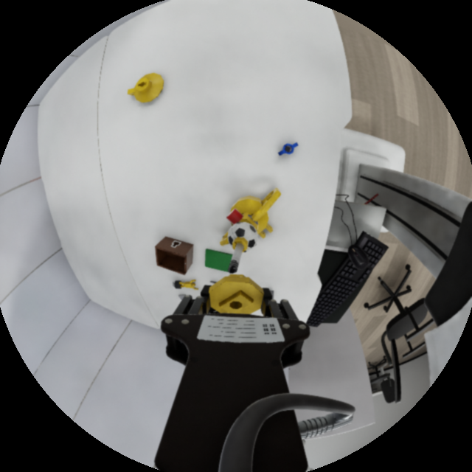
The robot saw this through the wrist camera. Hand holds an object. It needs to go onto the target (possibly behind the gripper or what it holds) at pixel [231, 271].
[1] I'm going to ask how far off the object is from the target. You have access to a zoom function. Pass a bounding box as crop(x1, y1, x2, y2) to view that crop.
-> crop(180, 240, 280, 340)
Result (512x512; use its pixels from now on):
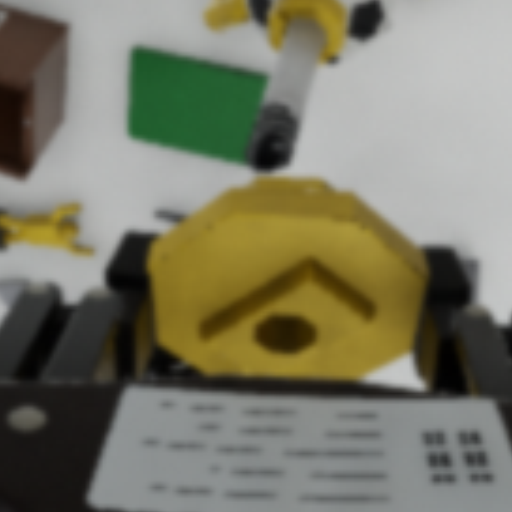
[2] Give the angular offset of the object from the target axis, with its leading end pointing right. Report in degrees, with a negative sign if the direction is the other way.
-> -9
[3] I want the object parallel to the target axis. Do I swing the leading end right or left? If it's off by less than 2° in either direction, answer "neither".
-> Right
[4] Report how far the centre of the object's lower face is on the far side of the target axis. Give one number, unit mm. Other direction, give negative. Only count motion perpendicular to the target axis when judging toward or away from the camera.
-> 1
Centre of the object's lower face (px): (288, 230)
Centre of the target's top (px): (265, 164)
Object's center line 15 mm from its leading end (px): (286, 286)
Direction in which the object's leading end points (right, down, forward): [0.02, -0.46, 0.89]
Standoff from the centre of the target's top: 17 mm
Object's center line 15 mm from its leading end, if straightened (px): (273, 286)
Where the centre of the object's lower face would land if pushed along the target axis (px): (301, 176)
